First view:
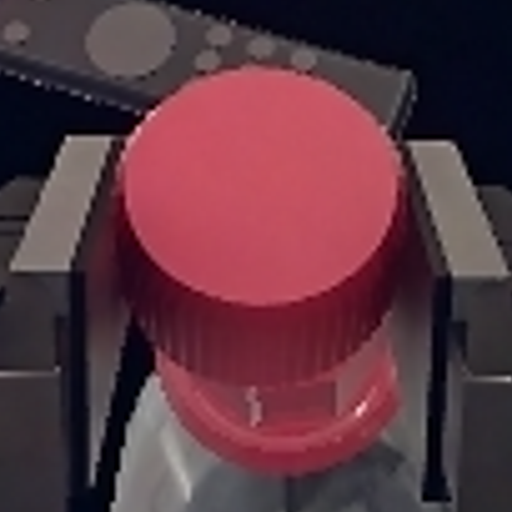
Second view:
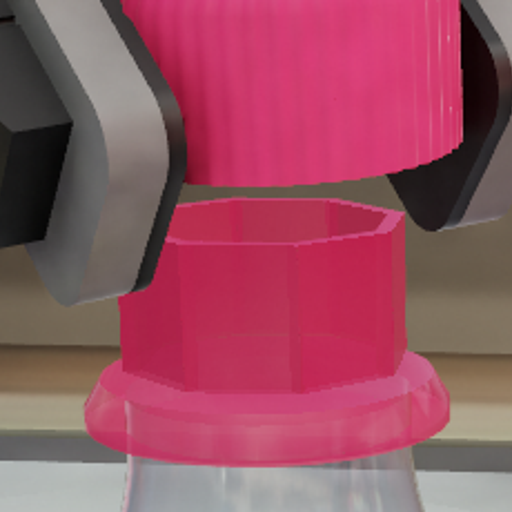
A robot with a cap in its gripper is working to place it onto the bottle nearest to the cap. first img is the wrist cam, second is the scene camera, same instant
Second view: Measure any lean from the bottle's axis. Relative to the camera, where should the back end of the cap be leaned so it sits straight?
Away from the camera
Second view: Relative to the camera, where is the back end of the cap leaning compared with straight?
Toward the camera
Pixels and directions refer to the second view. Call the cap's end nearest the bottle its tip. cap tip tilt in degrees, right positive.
1.9
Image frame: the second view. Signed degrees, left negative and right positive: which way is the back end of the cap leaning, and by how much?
-1.9°
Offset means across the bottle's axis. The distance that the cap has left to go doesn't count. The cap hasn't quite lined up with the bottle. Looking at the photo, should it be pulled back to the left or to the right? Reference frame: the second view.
It should be pulled back to the left.
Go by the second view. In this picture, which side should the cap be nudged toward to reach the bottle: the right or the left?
It should be nudged toward the left.
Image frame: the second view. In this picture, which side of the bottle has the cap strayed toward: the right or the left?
It has strayed toward the right.
